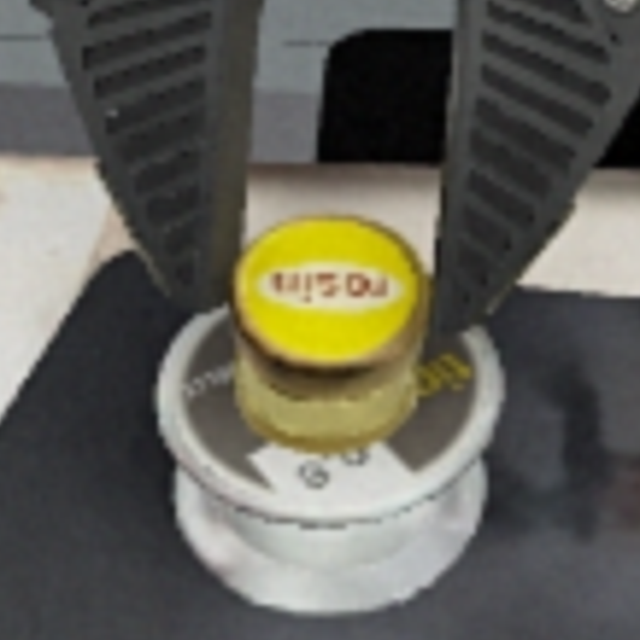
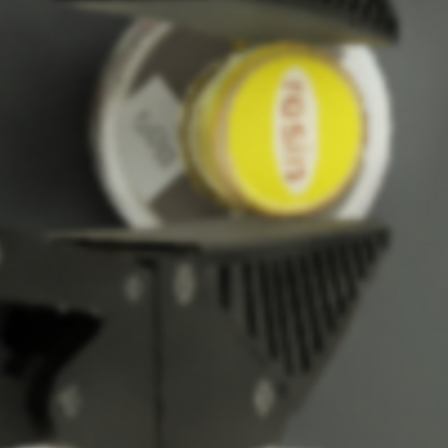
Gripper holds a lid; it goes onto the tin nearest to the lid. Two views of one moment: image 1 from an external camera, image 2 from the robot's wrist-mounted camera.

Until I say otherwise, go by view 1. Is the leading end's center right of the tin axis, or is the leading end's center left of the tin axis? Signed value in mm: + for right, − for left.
1
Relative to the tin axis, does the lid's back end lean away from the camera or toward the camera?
Toward
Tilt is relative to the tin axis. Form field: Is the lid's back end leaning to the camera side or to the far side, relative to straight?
The back end leans 11° to the camera side.
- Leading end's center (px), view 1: (330, 316)
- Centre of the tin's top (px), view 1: (326, 339)
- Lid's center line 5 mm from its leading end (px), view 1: (330, 297)
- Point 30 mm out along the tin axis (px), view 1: (326, 191)
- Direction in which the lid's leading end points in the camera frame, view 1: [0.04, 0.70, 0.72]
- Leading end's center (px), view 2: (275, 130)
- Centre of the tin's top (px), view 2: (266, 133)
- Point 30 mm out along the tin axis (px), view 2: (308, 136)
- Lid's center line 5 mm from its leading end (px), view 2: (287, 130)
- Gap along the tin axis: 6 mm
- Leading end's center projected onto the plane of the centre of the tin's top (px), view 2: (268, 130)
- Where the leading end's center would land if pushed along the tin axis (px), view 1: (330, 341)
